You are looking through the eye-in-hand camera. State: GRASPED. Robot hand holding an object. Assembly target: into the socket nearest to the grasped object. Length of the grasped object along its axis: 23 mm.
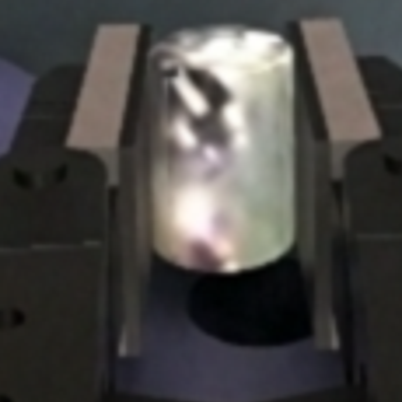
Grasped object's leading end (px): (224, 236)
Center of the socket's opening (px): (263, 299)
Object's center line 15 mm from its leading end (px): (222, 114)
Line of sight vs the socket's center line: 57°
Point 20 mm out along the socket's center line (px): (262, 143)
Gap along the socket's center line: 8.3 mm
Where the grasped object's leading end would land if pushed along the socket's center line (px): (225, 300)
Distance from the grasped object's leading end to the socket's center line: 4.6 mm
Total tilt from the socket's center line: 4°
